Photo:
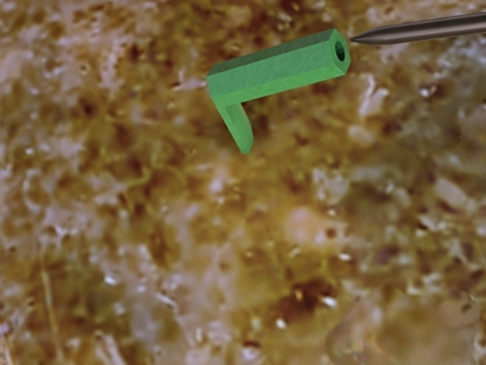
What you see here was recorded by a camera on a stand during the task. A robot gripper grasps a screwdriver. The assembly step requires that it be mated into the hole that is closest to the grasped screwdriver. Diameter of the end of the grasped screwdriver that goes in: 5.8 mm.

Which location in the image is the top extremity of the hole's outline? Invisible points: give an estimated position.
[337, 40]
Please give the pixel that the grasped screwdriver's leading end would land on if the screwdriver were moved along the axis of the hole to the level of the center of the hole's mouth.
[340, 43]
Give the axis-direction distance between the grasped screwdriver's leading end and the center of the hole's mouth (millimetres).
4 mm
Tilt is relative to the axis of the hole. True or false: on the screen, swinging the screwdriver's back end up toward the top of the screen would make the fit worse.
False
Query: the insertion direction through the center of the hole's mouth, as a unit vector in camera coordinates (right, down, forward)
[-0.82, 0.16, 0.55]
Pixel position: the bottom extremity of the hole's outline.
[342, 61]
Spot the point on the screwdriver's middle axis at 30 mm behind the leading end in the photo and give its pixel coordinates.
[449, 27]
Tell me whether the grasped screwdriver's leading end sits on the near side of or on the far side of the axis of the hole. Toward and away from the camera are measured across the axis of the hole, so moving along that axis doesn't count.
Far side
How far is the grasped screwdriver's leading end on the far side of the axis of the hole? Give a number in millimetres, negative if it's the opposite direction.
2
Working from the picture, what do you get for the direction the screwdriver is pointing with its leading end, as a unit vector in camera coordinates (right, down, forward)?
[-0.87, 0.03, 0.50]
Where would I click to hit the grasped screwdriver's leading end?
[351, 40]
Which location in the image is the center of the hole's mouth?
[340, 51]
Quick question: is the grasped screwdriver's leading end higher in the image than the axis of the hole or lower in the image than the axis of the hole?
Higher
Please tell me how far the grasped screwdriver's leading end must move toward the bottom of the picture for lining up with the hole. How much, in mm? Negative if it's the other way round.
2
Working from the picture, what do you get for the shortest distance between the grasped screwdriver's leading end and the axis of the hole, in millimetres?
3 mm
